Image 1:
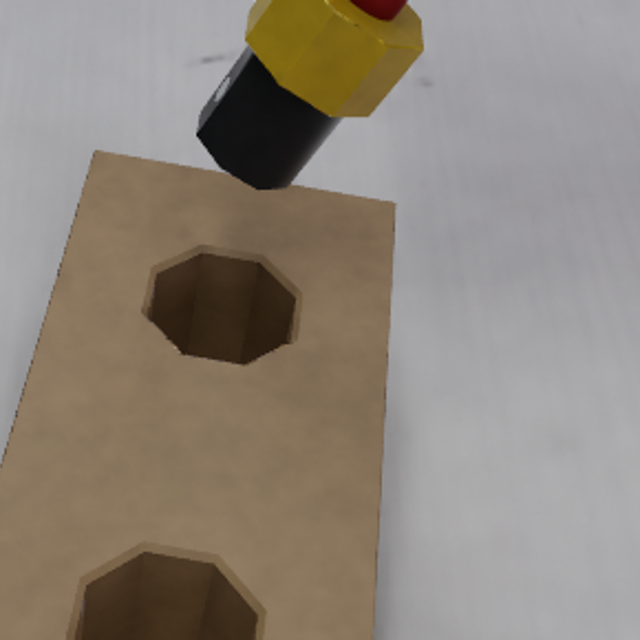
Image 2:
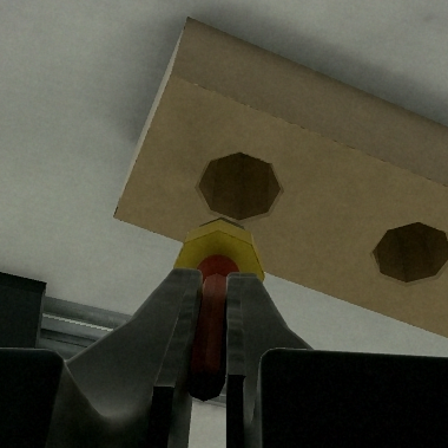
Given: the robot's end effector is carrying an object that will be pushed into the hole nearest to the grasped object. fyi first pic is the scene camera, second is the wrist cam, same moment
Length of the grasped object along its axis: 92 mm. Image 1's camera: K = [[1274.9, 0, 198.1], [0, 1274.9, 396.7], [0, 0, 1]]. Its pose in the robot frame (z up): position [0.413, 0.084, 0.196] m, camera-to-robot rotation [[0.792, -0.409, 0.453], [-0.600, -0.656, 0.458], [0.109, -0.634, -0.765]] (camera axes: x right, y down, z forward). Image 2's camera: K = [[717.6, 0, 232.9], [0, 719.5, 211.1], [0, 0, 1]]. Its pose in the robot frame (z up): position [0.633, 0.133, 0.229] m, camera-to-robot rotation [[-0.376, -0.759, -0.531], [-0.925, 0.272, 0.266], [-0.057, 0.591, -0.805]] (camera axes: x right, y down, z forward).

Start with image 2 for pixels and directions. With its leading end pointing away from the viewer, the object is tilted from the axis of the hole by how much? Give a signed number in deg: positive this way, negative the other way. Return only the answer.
26

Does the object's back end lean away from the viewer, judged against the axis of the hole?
No
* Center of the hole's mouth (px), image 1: (223, 302)
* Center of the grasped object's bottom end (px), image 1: (242, 151)
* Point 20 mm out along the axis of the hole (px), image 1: (239, 212)
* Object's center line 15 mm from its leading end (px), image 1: (299, 76)
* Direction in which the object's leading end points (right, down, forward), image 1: [-0.52, 0.60, 0.61]
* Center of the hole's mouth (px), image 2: (239, 189)
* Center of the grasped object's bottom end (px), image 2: (221, 247)
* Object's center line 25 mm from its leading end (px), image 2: (218, 270)
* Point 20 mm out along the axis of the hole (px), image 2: (235, 228)
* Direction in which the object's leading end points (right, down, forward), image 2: [0.01, -0.19, 0.98]
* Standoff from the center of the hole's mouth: 29.1 mm
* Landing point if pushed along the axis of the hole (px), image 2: (227, 188)
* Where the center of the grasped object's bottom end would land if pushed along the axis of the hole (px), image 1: (218, 287)
